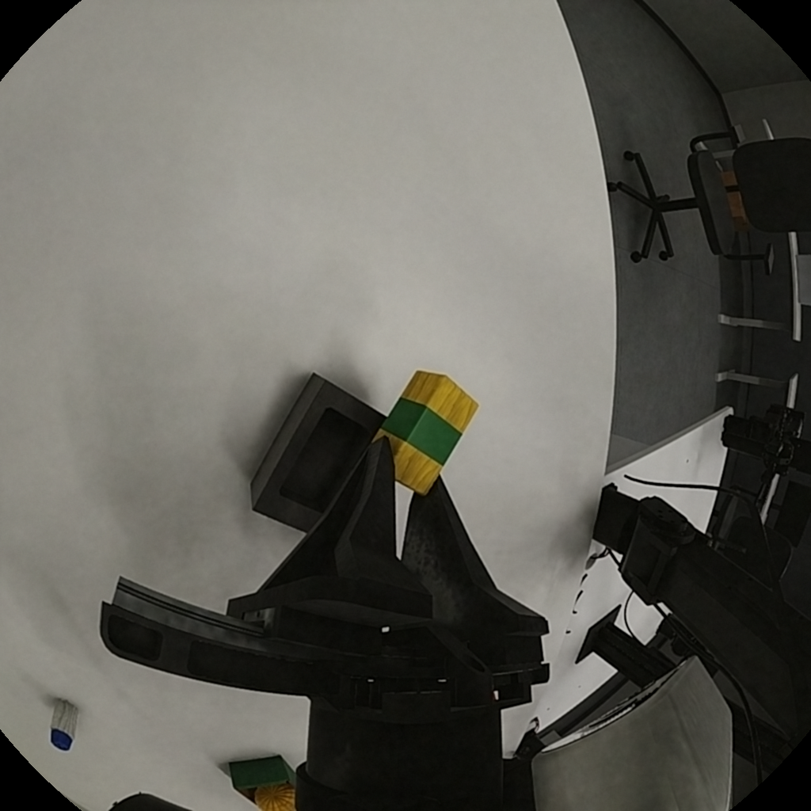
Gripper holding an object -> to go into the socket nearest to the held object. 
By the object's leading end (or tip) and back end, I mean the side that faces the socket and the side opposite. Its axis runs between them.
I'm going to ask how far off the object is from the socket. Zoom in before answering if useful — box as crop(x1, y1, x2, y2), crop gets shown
crop(240, 270, 560, 590)
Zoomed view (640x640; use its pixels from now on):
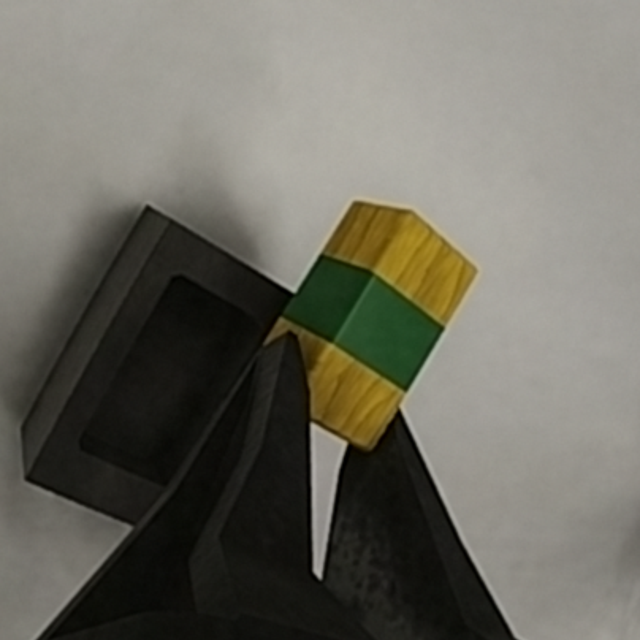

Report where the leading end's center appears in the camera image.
[336, 311]

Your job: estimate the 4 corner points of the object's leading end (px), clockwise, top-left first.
[352, 195], [422, 254], [321, 420], [240, 373]

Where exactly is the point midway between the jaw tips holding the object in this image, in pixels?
[325, 371]

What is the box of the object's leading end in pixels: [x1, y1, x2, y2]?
[240, 195, 422, 420]

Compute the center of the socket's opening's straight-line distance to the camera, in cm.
16.5 cm

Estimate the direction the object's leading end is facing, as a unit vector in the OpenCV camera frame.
[-0.50, -0.18, 0.85]

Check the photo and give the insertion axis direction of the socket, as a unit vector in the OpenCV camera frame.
[-0.42, -0.19, 0.89]

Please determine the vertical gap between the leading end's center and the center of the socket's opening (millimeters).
11.1 mm

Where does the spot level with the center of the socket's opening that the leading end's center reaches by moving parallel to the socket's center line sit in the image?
[316, 300]

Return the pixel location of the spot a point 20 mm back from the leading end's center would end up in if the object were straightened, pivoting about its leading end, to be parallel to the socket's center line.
[378, 334]

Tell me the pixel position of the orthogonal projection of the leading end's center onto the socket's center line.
[182, 403]

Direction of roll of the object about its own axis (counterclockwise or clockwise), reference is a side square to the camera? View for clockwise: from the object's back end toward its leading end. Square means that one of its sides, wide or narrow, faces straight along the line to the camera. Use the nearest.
Clockwise

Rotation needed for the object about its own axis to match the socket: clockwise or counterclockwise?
Counterclockwise

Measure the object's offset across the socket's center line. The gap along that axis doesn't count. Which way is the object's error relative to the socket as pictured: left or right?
Right

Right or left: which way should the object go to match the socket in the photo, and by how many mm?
Left, 36.4 mm

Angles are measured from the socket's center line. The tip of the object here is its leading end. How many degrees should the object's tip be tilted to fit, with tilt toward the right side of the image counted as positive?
5°

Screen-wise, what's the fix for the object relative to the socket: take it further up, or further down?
Take it further down on the screen.

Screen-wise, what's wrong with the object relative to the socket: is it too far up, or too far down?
It's too far up on the screen.
